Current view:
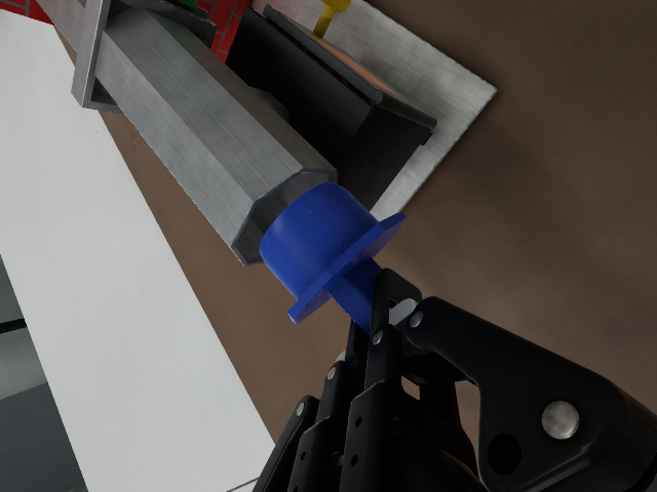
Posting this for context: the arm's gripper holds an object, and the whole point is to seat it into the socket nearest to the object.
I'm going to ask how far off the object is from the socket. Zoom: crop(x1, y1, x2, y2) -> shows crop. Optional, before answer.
crop(130, 100, 380, 350)
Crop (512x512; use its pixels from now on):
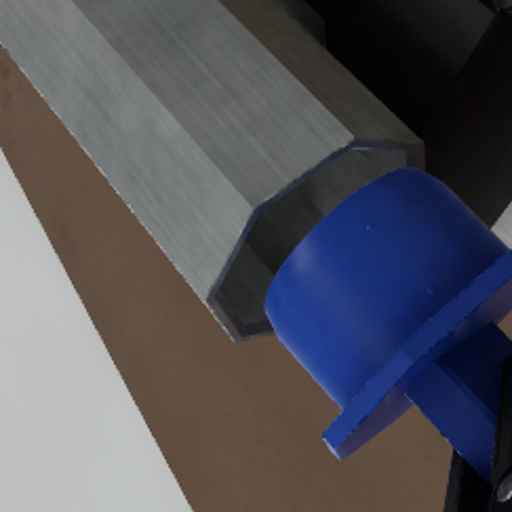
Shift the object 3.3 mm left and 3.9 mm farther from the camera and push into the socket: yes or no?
No. Swing the object's rear end 9 degrees closer to the camera, pivoting on its leading end. Then make that move, and slide it straight in.
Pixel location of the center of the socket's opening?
(327, 246)
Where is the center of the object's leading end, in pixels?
(346, 245)
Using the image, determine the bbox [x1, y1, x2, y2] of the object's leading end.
[262, 164, 423, 318]
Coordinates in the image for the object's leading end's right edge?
(423, 173)
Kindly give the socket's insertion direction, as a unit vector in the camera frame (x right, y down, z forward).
[-0.64, -0.69, 0.34]
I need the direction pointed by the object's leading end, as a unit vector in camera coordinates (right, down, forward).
[-0.68, -0.71, 0.19]
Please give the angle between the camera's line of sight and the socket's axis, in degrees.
63 degrees
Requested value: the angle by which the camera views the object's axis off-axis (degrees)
73 degrees
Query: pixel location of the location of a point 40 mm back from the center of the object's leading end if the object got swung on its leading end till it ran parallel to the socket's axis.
(469, 378)
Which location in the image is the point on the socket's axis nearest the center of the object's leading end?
(340, 260)
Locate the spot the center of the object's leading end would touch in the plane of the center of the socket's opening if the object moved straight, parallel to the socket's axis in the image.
(333, 230)
